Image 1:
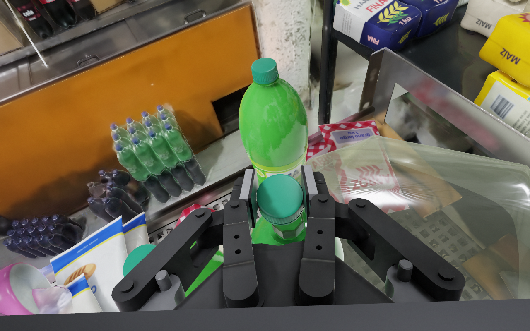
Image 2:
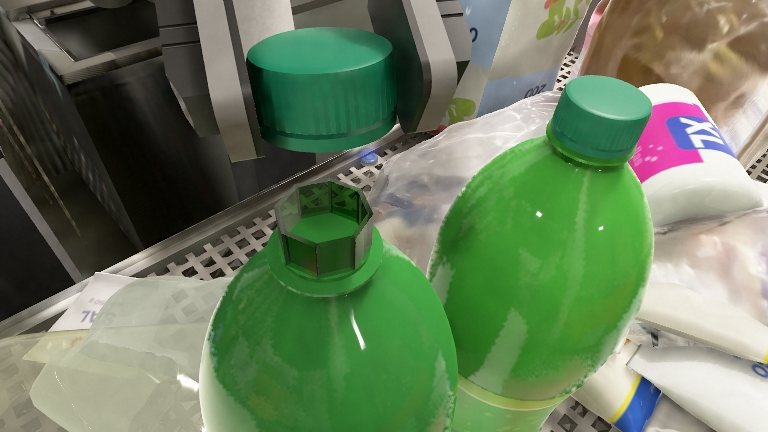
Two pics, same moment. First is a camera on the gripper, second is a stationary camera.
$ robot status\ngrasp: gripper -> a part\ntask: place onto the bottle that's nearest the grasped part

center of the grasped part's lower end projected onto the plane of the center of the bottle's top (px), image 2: (330, 203)
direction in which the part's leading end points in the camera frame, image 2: [0.02, 0.80, 0.60]
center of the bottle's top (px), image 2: (323, 210)
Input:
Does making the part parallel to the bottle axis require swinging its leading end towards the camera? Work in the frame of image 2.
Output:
no
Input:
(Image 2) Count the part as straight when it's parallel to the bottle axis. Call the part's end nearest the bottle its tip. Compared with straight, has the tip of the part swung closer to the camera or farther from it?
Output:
closer
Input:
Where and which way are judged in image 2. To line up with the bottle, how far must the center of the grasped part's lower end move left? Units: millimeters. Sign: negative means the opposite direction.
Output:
2
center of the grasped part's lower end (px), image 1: (281, 203)
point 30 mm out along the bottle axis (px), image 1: (283, 197)
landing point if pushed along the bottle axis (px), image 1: (284, 219)
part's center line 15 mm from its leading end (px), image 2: (320, 52)
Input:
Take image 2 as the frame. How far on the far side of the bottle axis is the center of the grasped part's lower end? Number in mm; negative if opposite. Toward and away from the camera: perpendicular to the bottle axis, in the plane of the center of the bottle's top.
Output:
2
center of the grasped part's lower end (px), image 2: (327, 119)
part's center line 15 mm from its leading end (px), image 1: (279, 195)
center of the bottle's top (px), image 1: (287, 216)
